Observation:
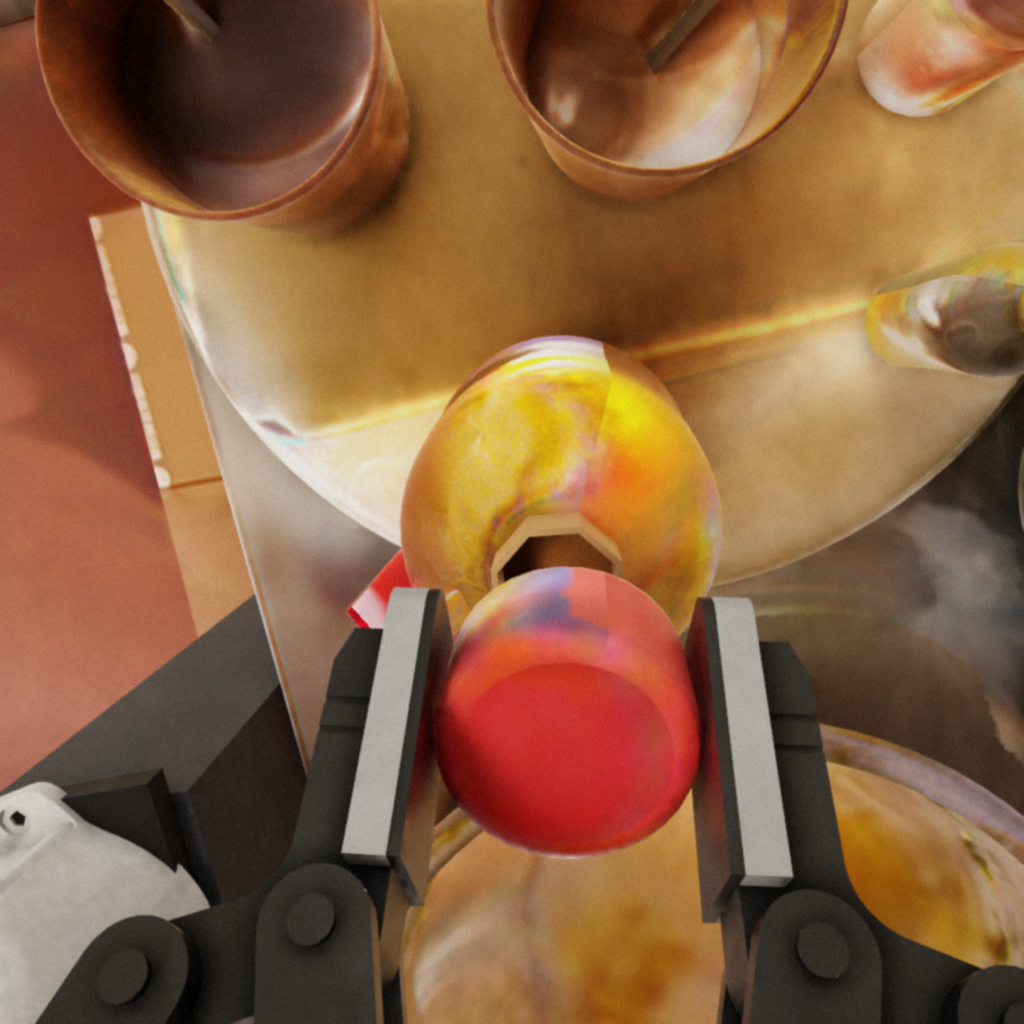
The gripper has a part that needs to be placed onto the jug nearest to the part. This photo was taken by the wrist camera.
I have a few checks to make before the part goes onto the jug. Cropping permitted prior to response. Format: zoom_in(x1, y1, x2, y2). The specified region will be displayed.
zoom_in(410, 480, 810, 880)
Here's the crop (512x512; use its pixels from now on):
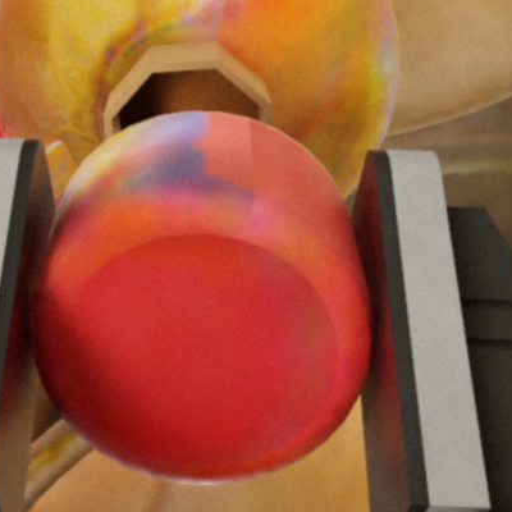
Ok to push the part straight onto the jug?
No. Swing the part's rear end 9° toward the viewer, pivoting on its leading end. Move the part 2 mm to the left and 2 mm away from the viewer. Then push it straight on.
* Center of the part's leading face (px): (201, 243)
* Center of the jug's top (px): (190, 144)
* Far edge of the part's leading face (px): (202, 369)
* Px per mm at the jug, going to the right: 6.0
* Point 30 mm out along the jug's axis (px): (189, 204)
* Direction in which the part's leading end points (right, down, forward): [0.07, -0.33, 0.94]
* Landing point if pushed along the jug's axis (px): (199, 131)
